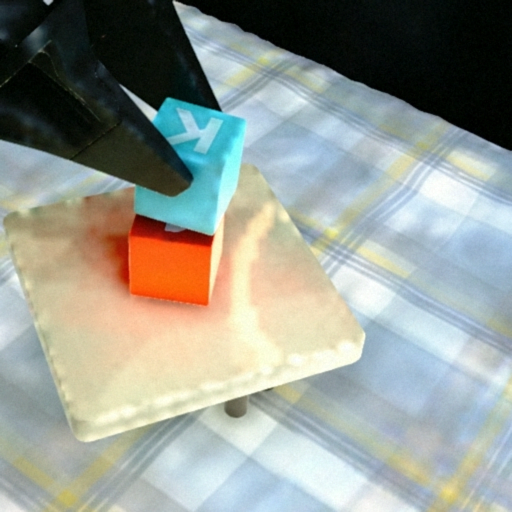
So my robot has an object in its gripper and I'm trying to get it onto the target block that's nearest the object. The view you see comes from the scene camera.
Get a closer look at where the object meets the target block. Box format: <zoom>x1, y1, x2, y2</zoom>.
<zoom>100, 90, 300, 290</zoom>
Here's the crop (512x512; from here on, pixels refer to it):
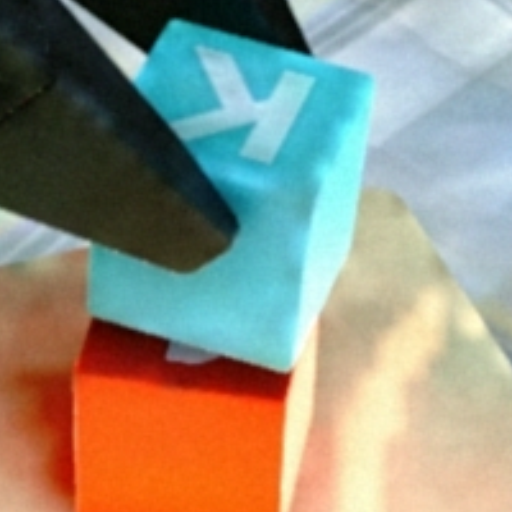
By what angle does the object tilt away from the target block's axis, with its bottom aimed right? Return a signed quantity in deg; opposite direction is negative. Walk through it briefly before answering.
Bottom at (221, 280)
30 mm back along its center line: (239, 107)
If it were straight, that would be at (226, 105)
The difference has a component of 13.1 px right
At about 7.74 px/mm, that's 13.1 / 7.74 = 1.7 mm
Its rear end leans asin(1.7 / 30) = 3° that way, so its bottom points left
=> -3
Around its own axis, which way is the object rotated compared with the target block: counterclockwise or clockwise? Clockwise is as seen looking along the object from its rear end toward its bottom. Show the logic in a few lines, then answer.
Across its bottom, its midline runs from (121, 251) to (321, 309)
Matched to the target block, that would run from (117, 260) to (325, 299)
So it's rolled about 8° clockwise
=> Clockwise
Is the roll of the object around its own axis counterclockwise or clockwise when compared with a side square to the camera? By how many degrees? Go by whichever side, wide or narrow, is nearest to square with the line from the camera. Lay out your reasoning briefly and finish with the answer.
Across its bottom, its midline runs from (121, 251) to (321, 309)
Square to the camera, that would run from (115, 268) to (326, 291)
So it's rolled about 15° clockwise
=> Clockwise, 15°
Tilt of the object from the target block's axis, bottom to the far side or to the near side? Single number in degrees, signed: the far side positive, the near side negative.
1
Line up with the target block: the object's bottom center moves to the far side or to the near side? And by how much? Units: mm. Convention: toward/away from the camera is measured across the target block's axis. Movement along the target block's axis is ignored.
Near side, 3.0 mm
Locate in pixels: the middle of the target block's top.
(200, 315)
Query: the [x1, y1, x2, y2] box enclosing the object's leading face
[84, 190, 351, 376]
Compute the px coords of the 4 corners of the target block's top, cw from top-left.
(118, 232), (322, 262), (287, 403), (70, 371)
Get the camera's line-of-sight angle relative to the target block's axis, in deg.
48°
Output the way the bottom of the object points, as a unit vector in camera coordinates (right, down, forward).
[-0.13, 0.70, 0.70]
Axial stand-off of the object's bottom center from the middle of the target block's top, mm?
4.0 mm
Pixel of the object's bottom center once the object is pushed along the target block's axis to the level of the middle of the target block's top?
(220, 301)
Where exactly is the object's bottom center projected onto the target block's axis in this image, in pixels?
(200, 293)
